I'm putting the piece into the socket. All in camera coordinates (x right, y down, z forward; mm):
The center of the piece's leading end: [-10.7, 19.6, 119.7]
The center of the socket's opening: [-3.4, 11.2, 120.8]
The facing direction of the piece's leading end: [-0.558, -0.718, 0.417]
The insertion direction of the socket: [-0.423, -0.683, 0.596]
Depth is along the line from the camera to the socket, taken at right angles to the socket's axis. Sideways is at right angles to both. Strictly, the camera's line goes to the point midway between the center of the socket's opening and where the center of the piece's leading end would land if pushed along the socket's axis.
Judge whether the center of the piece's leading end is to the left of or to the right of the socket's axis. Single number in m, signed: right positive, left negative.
-0.0104
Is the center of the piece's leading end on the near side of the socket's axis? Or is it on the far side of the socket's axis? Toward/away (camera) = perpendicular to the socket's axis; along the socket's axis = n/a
far side
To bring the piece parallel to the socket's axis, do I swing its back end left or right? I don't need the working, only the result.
left
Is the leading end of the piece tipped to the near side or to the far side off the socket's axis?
near side
